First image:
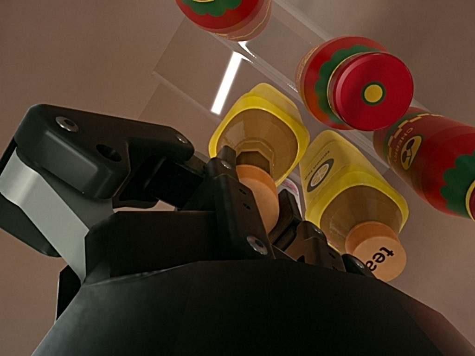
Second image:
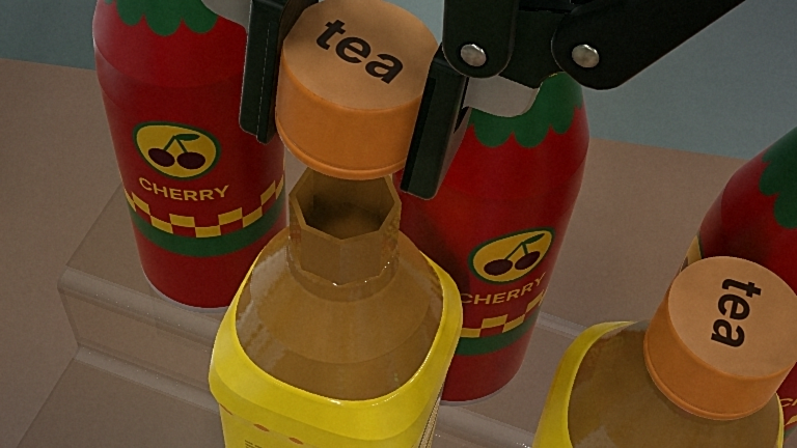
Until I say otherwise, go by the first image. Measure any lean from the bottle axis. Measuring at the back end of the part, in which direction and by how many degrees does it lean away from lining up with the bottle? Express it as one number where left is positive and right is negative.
-4°

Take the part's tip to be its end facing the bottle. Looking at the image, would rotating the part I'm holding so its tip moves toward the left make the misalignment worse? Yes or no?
Yes

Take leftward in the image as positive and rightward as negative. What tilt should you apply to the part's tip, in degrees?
-4°

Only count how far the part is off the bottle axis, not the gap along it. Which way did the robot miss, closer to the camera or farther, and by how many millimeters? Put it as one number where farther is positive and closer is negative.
+3.7 mm

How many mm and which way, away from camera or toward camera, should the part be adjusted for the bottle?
3.7 mm toward the camera.

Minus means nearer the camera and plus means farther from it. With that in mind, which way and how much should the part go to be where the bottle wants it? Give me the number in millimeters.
-3.7 mm
